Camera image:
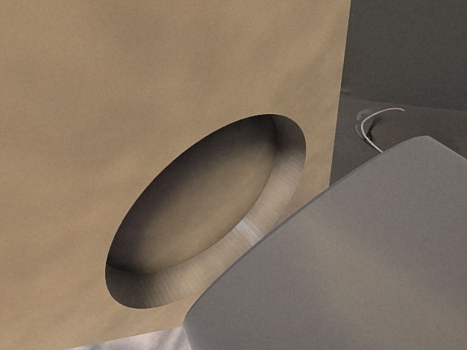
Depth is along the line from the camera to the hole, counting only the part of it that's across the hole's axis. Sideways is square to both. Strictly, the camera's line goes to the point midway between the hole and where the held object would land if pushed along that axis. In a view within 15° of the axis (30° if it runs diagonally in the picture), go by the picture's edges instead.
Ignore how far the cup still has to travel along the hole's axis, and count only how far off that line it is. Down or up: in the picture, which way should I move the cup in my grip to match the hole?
down
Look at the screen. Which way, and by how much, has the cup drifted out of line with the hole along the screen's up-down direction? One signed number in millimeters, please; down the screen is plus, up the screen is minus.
-11.1 mm
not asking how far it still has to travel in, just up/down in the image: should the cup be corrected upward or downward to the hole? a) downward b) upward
a
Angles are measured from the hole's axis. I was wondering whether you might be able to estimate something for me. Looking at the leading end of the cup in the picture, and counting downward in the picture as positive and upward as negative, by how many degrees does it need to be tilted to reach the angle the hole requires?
+9.8°
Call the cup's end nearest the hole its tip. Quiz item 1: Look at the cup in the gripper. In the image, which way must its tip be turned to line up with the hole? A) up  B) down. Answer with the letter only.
B
